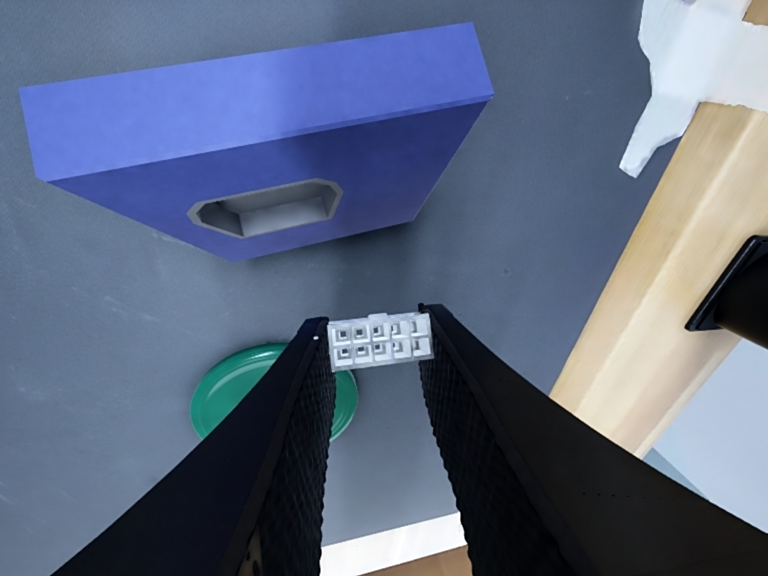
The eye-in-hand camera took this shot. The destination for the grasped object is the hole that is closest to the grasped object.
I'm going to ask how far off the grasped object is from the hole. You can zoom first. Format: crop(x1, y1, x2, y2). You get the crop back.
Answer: crop(30, 130, 470, 570)
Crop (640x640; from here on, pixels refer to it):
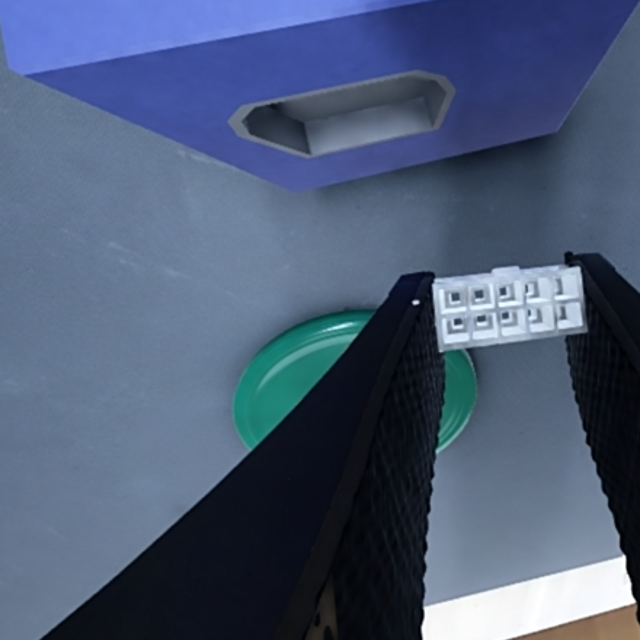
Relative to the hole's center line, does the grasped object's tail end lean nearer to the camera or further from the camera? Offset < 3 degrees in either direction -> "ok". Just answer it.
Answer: ok
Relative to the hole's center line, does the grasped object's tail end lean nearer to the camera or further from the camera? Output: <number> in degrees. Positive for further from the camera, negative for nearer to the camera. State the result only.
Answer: -2
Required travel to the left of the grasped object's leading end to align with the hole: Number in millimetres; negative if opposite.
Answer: 17.9
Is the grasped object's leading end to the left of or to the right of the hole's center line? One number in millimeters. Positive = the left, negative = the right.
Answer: -17.9
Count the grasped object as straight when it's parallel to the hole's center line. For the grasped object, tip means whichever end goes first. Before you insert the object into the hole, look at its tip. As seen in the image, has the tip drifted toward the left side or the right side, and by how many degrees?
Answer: The right side, 9 degrees
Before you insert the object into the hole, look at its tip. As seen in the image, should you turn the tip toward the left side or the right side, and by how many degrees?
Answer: The left side, 9 degrees
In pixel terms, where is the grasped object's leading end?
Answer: (501, 269)
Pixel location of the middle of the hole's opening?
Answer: (356, 120)
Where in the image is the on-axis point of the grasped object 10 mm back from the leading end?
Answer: (507, 327)
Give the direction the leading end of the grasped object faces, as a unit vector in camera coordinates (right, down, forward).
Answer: [-0.11, -0.99, 0.11]
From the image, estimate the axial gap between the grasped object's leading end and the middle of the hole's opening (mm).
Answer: 32.2
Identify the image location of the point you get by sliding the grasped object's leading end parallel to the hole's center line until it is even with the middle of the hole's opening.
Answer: (455, 96)
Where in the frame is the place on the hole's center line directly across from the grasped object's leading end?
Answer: (400, 296)
